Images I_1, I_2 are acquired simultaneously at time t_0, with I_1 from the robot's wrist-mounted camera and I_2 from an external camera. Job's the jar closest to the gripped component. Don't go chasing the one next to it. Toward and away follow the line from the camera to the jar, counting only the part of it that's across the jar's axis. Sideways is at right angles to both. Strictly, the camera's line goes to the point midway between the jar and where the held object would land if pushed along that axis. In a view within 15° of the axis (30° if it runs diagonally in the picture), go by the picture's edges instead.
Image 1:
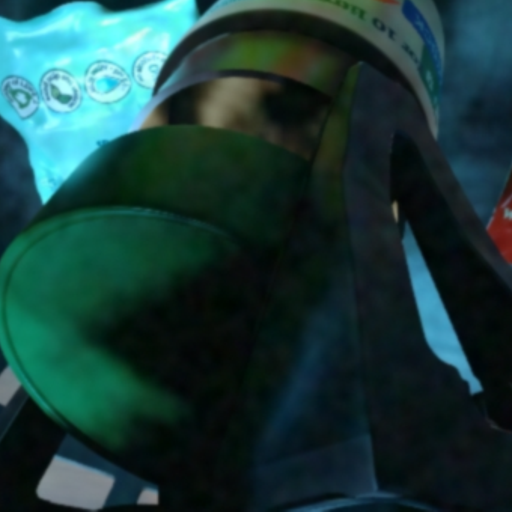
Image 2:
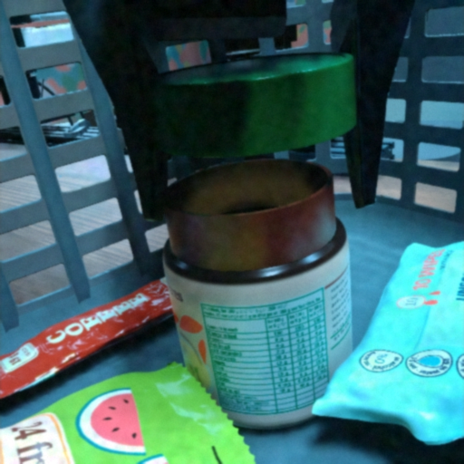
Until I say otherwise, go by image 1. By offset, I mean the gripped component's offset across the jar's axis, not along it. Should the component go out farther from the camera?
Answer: No
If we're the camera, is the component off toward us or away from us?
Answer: away from us
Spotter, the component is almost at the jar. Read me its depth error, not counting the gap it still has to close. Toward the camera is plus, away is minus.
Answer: -5.5 mm
